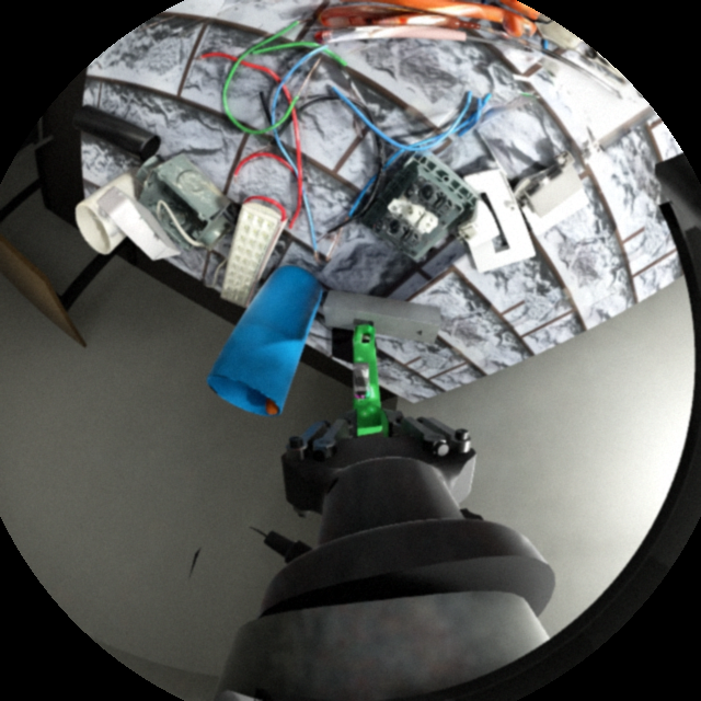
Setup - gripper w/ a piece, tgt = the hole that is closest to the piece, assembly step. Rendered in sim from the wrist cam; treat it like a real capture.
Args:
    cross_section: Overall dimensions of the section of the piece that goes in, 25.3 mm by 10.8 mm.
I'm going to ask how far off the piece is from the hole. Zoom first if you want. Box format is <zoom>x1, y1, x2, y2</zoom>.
<zoom>290, 300, 400, 410</zoom>
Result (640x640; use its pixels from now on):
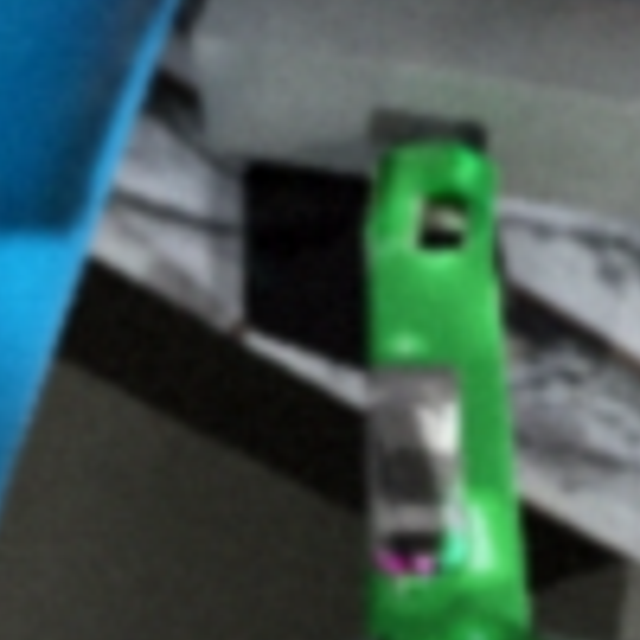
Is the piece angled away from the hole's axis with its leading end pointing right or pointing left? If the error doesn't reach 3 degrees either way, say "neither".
left
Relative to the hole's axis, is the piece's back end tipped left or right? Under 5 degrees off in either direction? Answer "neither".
right
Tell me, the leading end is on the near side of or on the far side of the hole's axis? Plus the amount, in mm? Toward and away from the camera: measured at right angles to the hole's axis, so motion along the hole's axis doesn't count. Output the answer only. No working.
far side, 2.4 mm
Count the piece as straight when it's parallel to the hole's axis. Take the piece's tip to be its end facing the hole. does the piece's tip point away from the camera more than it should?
yes
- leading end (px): [432, 160]
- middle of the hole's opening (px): [423, 133]
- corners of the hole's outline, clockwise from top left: [362, 104], [487, 124], [484, 162], [362, 142]
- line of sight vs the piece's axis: 35 degrees
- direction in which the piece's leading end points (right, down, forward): [0.03, -0.64, 0.77]
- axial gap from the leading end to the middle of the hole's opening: 4.5 mm
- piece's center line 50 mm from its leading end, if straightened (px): [383, 355]
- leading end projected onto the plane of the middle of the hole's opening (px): [436, 144]
